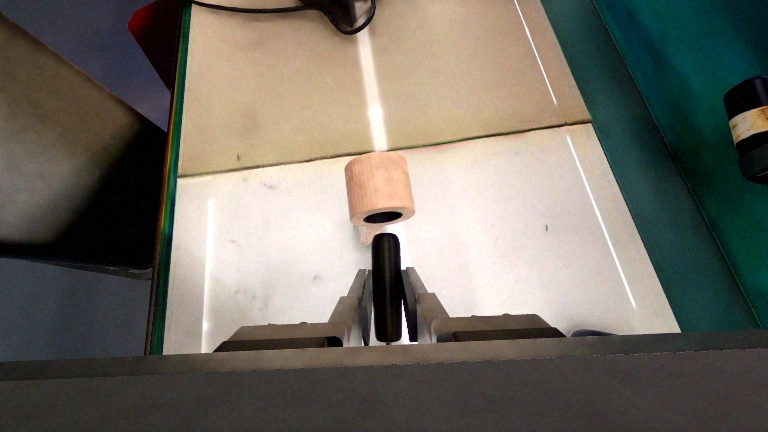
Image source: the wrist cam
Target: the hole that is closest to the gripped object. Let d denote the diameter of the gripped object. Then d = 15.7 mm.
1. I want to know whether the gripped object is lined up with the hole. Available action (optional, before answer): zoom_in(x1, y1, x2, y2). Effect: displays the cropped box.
zoom_in(290, 140, 480, 330)
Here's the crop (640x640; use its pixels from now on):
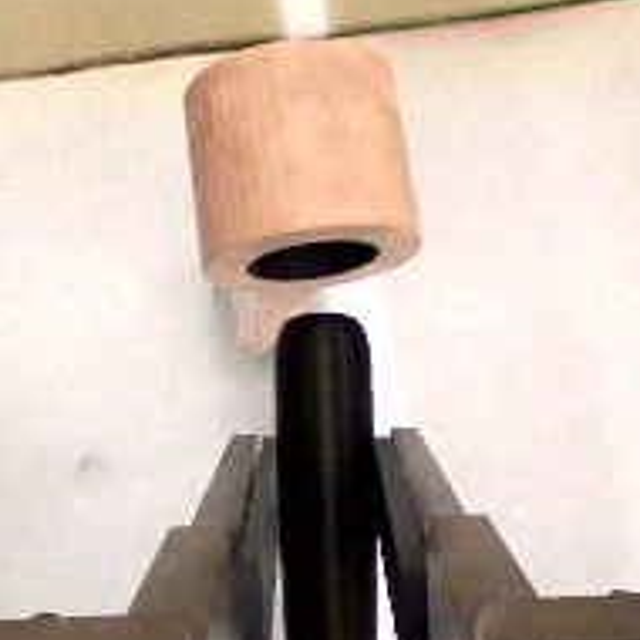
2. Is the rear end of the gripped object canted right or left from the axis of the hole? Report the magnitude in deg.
6° left
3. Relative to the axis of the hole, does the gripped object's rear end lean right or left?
left
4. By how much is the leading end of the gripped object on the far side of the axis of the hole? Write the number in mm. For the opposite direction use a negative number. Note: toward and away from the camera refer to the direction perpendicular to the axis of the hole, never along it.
-0.1
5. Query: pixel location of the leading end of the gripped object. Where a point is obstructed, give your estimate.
(321, 317)
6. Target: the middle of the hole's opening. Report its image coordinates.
(313, 262)
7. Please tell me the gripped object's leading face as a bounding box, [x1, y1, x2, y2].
[279, 308, 362, 325]
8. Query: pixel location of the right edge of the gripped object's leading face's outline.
(362, 316)
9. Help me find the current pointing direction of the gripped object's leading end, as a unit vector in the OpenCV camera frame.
[-0.03, -0.96, 0.27]
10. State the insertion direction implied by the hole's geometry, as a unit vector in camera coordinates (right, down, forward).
[-0.14, -0.95, 0.28]
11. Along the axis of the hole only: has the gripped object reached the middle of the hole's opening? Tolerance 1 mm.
no
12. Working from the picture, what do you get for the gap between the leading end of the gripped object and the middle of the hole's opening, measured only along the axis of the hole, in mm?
9.4
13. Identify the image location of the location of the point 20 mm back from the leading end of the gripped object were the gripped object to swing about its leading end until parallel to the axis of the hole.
(339, 442)
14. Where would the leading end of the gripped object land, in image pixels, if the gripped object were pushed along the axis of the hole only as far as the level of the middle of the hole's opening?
(313, 262)
